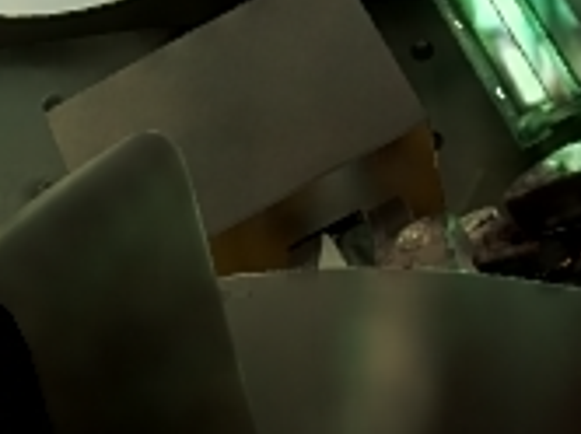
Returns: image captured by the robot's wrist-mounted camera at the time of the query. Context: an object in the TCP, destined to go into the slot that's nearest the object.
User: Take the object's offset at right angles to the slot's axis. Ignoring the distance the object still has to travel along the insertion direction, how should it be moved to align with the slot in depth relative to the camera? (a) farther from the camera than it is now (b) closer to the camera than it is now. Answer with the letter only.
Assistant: a
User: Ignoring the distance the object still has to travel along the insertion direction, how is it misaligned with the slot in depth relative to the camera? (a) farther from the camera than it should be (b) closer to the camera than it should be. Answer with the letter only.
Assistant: b
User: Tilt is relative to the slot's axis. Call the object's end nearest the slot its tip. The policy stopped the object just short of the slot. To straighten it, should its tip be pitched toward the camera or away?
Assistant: Its tip should be pitched away from the camera.
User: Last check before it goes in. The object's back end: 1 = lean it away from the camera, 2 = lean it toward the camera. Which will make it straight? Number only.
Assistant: 2
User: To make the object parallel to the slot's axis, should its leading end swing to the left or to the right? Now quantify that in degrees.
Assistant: 0°
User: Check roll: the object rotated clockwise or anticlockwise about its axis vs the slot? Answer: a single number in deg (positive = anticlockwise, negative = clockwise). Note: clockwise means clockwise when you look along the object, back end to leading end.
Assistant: 1
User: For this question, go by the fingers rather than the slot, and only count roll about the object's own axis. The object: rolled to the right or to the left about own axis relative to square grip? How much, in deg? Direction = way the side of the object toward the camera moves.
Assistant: 7° right
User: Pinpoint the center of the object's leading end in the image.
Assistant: [355, 227]
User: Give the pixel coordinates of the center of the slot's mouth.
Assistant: [325, 233]
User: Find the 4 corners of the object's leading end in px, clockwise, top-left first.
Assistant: [326, 239], [380, 209], [383, 215], [330, 244]
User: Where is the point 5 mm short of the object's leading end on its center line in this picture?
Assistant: [368, 252]
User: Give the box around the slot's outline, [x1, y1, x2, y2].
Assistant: [288, 210, 361, 256]
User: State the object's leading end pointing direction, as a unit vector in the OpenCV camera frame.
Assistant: [-0.46, -0.85, 0.24]
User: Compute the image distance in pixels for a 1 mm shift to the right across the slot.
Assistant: 5.6
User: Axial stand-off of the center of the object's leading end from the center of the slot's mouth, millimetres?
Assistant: 3 mm
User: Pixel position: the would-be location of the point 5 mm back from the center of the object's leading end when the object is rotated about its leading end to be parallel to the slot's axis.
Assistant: [368, 251]
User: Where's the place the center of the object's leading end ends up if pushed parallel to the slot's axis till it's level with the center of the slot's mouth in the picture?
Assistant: [348, 215]
